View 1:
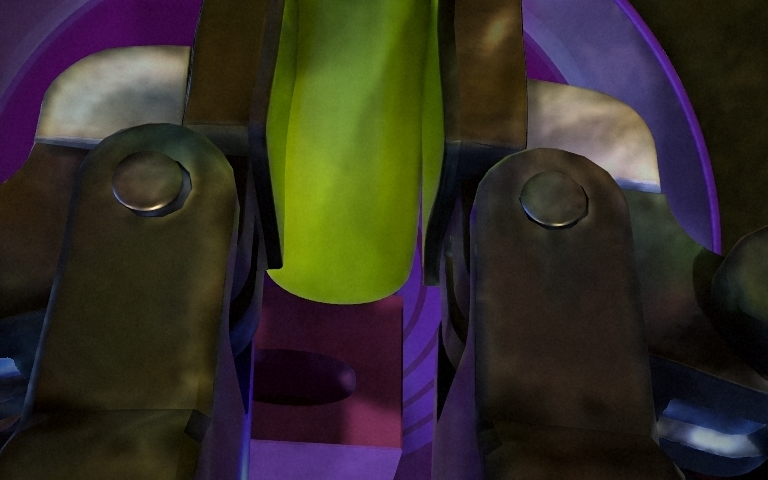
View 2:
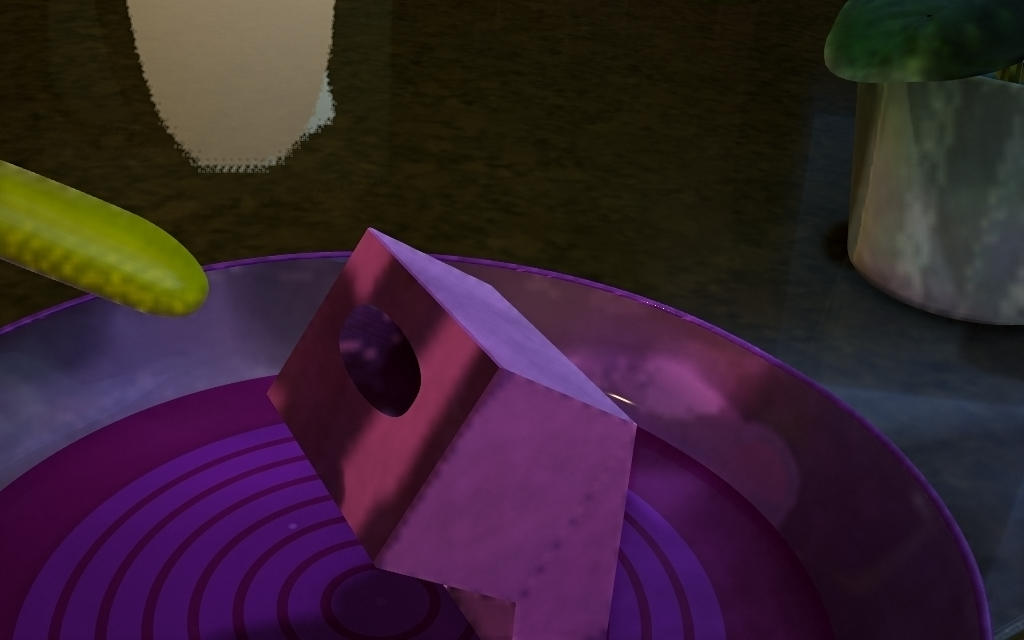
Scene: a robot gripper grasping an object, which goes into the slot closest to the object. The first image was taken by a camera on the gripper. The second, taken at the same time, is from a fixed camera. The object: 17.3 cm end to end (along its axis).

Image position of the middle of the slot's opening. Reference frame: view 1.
(287, 376)

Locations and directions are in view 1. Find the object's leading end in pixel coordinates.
(335, 295)

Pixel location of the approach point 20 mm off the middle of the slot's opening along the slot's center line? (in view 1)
(289, 323)

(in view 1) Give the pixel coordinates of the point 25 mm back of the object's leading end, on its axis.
(344, 202)

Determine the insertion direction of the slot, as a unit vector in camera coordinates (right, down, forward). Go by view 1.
[-0.10, 0.57, 0.81]

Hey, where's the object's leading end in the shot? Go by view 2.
(201, 285)

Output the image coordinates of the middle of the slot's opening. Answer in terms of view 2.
(378, 358)

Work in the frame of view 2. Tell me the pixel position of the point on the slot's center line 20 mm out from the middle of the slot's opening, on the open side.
(265, 314)

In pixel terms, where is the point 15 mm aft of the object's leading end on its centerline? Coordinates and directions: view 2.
(102, 247)

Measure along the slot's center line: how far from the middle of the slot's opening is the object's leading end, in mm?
26.8 mm

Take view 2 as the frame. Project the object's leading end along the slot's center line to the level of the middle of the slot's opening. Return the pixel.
(353, 346)

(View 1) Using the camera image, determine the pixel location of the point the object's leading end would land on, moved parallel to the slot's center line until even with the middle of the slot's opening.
(326, 370)

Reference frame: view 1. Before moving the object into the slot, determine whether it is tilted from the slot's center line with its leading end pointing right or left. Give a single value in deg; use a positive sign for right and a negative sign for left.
+0.5

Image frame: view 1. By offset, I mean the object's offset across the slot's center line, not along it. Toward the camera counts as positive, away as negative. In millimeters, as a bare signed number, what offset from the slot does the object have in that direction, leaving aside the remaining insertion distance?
-1.9

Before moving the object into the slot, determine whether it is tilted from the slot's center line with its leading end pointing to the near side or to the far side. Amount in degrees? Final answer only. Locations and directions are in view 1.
near side, 0.1 degrees
